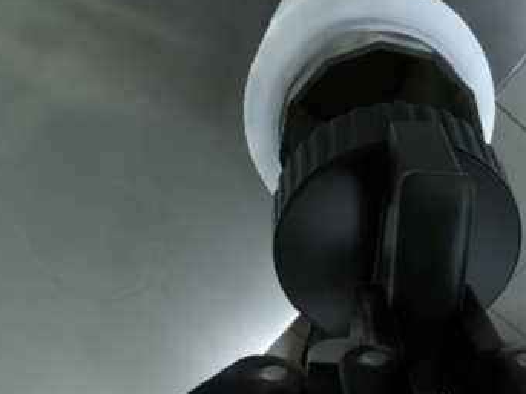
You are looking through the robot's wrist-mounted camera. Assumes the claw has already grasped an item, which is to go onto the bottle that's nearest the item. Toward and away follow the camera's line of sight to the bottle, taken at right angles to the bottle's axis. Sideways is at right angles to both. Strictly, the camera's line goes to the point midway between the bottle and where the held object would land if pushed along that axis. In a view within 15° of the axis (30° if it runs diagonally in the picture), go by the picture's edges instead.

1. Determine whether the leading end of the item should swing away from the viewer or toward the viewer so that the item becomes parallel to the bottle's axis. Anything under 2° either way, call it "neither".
Away
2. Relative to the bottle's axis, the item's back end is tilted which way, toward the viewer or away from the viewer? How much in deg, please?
11° away
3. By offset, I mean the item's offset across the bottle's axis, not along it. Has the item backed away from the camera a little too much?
Yes
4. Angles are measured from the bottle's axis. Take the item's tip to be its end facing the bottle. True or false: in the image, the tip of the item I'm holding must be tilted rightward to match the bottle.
False
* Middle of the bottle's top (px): (382, 152)
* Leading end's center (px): (389, 214)
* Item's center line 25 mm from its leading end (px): (398, 263)
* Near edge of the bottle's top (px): (346, 49)
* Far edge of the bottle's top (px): (412, 242)
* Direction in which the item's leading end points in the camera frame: [-0.04, -0.64, 0.76]
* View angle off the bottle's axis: 16°
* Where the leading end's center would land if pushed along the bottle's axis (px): (384, 199)
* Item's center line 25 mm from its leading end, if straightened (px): (399, 246)
